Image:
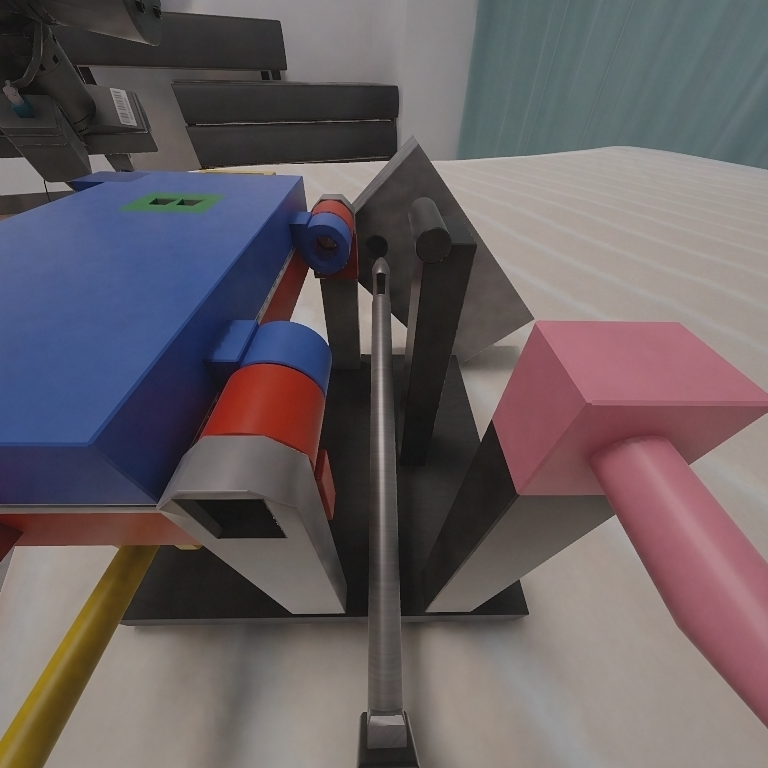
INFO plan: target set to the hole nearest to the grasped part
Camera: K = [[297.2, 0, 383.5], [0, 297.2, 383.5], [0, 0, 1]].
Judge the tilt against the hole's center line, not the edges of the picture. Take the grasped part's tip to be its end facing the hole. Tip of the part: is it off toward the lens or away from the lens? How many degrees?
Toward the lens, 15°

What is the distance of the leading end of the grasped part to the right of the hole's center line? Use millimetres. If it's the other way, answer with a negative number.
+2

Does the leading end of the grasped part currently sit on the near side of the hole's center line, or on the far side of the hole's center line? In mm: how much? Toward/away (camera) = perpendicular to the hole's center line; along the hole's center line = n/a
1 mm to the near side

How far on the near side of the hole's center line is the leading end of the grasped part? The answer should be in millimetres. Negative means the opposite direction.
+1
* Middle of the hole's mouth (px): (376, 247)
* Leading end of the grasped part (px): (380, 260)
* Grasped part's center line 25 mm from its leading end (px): (381, 298)
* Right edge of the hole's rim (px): (388, 247)
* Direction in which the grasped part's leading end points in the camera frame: [-0.01, -0.87, 0.49]
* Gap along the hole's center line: 16 mm
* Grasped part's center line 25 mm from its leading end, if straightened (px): (381, 285)
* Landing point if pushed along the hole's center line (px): (380, 246)
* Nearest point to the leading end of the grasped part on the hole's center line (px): (375, 261)
